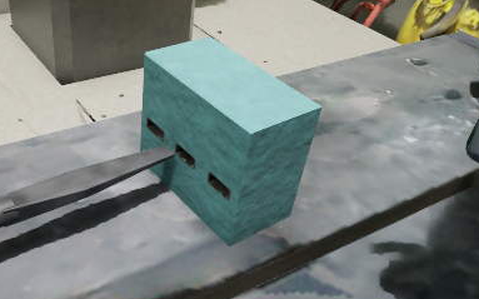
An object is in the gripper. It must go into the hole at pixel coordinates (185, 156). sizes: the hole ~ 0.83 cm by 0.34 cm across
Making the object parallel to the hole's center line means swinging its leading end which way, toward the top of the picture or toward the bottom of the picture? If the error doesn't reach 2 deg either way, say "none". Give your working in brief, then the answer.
Leading end at (170, 150)
30 mm back along its center line: (79, 183)
If it were straight, that would be at (78, 183)
The difference has a component of 0.3 px toward the bottom of the picture
At about 3.76 px/mm, that's 0.3 / 3.76 = 0.1 mm
Its back end leans asin(0.1 / 30) = 0° that way
Answer: none
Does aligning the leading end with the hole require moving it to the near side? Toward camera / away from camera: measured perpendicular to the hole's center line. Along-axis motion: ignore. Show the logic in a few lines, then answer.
Leading end at (170, 150), hole at (185, 156)
Gap along the axis ≈ 0.7 mm
Pushed straight in, it lands at (172, 149)
Its miss has a component of 9.9 px to the far side
Scale that way ≈ 1.76 px/mm
Offset = 9.9 / 1.76 = 5.6 mm
Answer: Yes
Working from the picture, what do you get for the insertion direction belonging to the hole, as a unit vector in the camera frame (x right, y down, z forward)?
[0.81, -0.32, 0.49]
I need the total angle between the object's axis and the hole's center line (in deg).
1
